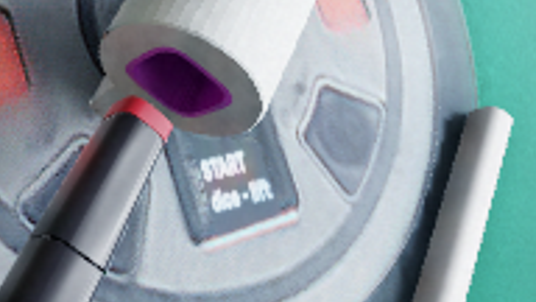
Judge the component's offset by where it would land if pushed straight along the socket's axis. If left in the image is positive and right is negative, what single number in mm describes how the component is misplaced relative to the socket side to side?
+3.6 mm
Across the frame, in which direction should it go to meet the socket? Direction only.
right
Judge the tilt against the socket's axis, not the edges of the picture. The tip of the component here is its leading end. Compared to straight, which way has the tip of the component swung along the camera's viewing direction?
Away from the camera
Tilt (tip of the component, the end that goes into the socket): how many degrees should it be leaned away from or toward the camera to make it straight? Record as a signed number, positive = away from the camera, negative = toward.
-2°
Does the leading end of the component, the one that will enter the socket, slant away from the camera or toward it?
away
